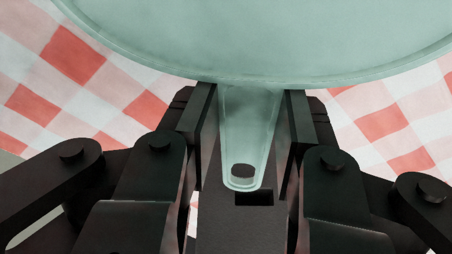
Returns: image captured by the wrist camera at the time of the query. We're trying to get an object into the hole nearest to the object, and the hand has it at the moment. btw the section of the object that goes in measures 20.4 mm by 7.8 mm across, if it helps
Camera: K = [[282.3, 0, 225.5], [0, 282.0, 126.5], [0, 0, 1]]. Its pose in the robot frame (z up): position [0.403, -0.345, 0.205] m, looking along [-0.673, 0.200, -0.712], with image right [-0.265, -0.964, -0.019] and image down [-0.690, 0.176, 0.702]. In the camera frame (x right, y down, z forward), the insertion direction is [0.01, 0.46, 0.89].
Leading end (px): (241, 185)
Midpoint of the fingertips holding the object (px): (248, 109)
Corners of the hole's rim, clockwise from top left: (234, 187), (272, 187), (274, 206), (234, 205)
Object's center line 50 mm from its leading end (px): (246, 128)
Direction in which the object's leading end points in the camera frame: [0.00, 0.63, 0.77]
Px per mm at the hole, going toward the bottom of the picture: 1.6
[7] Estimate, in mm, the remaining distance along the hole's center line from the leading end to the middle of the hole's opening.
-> Hard to tell when looking along the axis: about 12 to 31 mm. A side view would help.
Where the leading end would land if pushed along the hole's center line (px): (240, 195)
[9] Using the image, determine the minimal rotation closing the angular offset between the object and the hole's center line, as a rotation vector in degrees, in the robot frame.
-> [-3, -12, 0]
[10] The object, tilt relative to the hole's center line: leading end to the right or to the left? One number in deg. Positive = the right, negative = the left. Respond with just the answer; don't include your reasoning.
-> -1
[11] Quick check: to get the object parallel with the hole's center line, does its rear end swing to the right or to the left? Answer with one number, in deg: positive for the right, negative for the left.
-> -1
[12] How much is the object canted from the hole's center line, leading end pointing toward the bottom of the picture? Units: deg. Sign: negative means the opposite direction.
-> 12
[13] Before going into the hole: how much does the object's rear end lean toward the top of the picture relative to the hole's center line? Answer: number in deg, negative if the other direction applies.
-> 12
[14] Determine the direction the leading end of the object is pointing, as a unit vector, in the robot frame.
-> [-0.96, 0.27, -0.11]
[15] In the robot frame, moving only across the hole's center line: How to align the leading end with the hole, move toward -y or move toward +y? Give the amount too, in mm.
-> -y, 8.2 mm
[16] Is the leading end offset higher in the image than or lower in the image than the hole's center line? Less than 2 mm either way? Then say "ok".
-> ok
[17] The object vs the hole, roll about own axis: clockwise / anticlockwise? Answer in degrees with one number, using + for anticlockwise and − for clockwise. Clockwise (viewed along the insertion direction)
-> -6
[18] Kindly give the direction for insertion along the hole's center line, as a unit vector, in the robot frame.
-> [-0.92, 0.25, -0.31]
